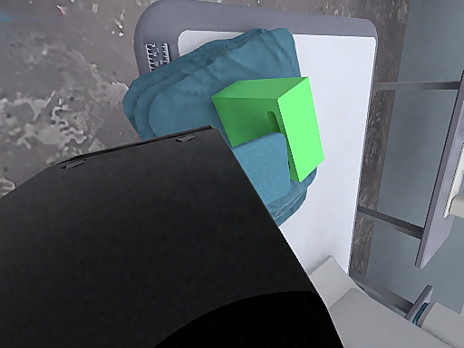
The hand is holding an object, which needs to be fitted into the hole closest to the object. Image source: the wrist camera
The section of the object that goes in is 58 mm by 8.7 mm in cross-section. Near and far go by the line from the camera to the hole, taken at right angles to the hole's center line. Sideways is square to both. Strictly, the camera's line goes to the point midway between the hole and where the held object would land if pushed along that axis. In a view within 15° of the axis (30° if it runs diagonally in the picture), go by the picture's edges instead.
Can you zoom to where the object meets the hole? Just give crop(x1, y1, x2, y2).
crop(200, 110, 340, 250)
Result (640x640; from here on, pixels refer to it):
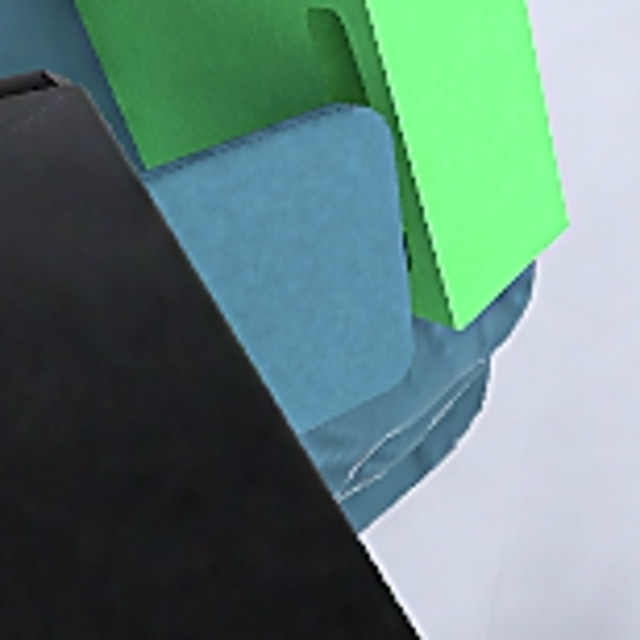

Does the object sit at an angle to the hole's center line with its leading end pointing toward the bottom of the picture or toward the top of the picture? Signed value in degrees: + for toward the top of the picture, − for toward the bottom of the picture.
-15

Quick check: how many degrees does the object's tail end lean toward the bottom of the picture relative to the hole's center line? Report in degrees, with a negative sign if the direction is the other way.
-15

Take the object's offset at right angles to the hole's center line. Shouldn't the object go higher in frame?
Yes

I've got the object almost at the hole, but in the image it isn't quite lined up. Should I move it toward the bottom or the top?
top

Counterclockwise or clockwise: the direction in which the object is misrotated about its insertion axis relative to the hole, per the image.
counterclockwise

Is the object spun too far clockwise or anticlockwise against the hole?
anticlockwise

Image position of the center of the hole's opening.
[363, 147]

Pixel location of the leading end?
[391, 240]

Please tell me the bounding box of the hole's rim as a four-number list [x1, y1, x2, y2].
[308, 7, 410, 270]

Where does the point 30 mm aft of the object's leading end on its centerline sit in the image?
[262, 296]

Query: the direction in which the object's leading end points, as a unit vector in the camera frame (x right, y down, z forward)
[0.86, -0.35, 0.38]

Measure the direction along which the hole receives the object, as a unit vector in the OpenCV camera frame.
[0.72, -0.59, 0.37]

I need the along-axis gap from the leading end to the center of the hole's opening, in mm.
8.9 mm

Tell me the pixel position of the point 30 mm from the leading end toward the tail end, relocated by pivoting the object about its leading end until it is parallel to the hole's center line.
[284, 335]

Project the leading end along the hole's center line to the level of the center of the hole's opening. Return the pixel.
[421, 214]
